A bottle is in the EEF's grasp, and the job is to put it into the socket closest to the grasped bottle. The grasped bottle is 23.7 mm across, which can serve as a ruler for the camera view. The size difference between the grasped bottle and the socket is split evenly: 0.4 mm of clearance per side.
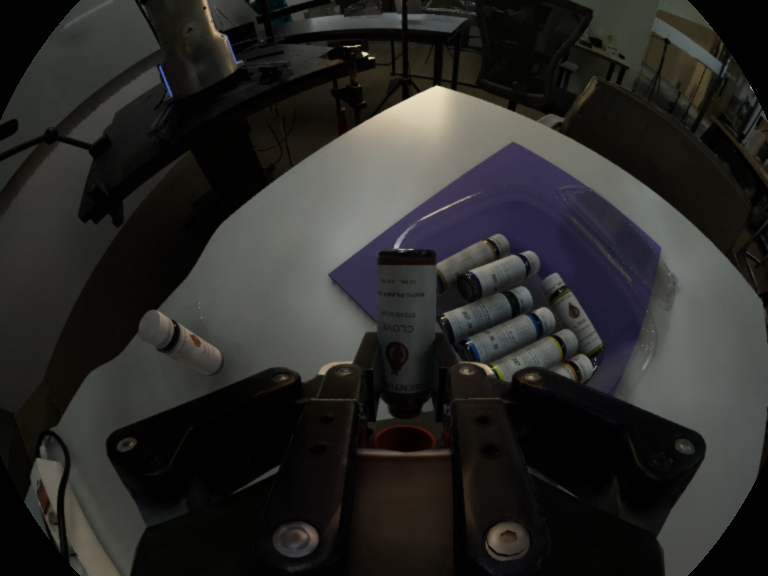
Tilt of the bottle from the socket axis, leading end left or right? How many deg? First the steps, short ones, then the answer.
Leading end at [404, 409]
50 mm back along its center line: [406, 299]
If it were straight, that would be at [409, 299]
The difference has a component of 2.6 px left
At about 2.49 px/mm, that's 2.6 / 2.49 = 1.0 mm
Its rear end leans asin(1.0 / 50) = 1° that way, so its leading end points right
=> Right, 1 degree
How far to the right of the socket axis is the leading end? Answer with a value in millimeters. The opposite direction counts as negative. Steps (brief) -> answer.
Leading end at [404, 409], socket at [404, 441]
Gap along the axis ≈ 12.3 mm
Pushed straight in, it lands at [403, 432]
Its miss has a component of 1.8 px left
Scale that way ≈ 2.22 px/mm
Offset = 1.8 / 2.22 = 0.8 mm
=> -0.8
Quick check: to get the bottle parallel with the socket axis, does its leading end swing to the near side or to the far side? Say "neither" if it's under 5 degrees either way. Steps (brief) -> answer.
If it were straight, the bottle would be seen about 61° from end-on
It's seen about 60° from end-on
Its rear end leans 61 - 60 = 1° to the near side, so its leading end points to the far side
=> neither
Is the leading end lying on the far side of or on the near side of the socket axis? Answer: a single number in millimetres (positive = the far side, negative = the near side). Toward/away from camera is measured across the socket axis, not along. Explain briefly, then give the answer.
Leading end at [404, 409], socket at [404, 441]
Gap along the axis ≈ 12.3 mm
Pushed straight in, it lands at [403, 432]
Its miss has a component of 9.0 px to the far side
Scale that way ≈ 1.21 px/mm
Offset = 9.0 / 1.21 = 7.4 mm
=> +7.4
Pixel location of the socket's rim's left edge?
[377, 439]
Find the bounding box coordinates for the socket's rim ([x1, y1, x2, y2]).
[377, 426, 432, 457]
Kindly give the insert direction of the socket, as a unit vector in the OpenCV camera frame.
[-0.02, 1.00, 0.09]
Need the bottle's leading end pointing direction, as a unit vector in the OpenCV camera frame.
[0.00, 0.99, 0.10]
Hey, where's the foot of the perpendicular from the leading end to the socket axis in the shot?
[406, 418]
